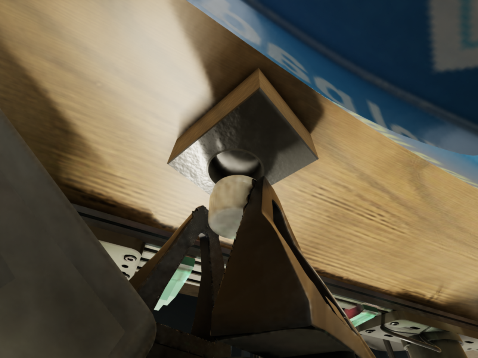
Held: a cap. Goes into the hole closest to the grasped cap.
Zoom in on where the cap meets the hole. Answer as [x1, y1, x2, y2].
[170, 110, 310, 250]
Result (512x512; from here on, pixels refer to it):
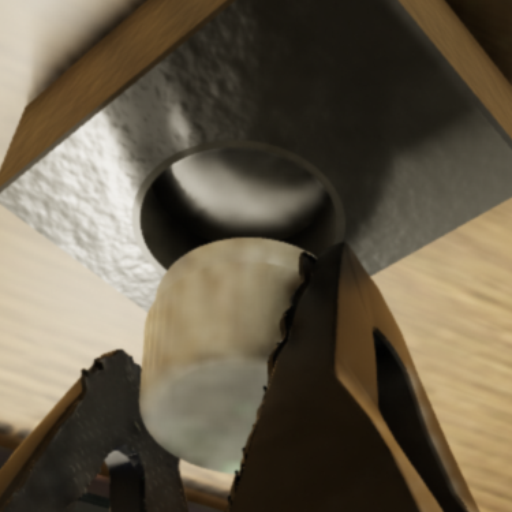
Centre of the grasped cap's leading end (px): (250, 306)
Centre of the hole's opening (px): (238, 227)
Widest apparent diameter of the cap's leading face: 189 px
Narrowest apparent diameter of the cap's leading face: 130 px
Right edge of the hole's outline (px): (336, 233)
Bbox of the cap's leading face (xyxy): [155, 235, 344, 366]
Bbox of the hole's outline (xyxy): [139, 147, 336, 295]
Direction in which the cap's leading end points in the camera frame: [0.03, -0.68, 0.73]
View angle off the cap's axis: 46.5°
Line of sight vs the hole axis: 41.3°
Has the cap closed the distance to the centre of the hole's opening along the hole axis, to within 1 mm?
No
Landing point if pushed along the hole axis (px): (252, 250)
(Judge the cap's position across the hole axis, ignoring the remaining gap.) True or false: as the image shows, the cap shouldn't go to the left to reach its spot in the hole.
False
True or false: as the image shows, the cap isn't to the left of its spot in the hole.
True
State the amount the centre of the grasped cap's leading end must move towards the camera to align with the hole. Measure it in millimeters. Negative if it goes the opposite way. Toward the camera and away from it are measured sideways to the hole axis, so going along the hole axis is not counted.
5
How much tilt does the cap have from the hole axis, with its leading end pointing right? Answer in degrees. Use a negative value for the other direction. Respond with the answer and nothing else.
-0.6
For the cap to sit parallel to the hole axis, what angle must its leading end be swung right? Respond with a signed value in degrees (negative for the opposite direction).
0.6
